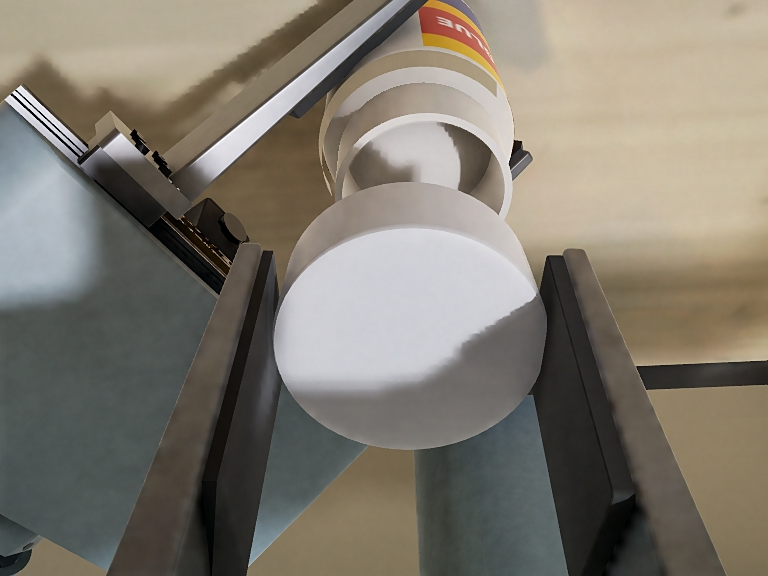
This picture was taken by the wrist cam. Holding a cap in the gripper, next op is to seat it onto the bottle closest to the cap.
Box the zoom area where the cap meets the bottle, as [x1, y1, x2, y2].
[210, 90, 640, 520]
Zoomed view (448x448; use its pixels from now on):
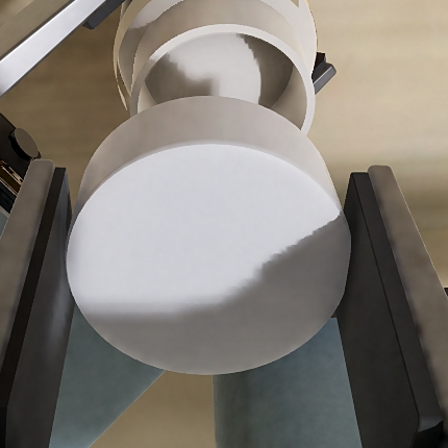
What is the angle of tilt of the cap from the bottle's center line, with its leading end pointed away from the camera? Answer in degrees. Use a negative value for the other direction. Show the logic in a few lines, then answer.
If it were straight, the cap would be seen about 40° from end-on
It's seen about 32° from end-on
Its rear end leans 40 - 32 = 8° toward the camera, so its leading end points away from the camera
Final answer: +8
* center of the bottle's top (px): (222, 111)
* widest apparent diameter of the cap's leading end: 256 px
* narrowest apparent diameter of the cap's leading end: 216 px
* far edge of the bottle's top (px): (225, 185)
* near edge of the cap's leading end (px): (197, 96)
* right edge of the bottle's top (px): (316, 105)
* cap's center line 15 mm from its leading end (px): (207, 257)
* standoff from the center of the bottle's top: 40.4 mm
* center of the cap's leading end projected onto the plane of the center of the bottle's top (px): (201, 111)
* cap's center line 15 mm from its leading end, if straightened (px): (207, 266)
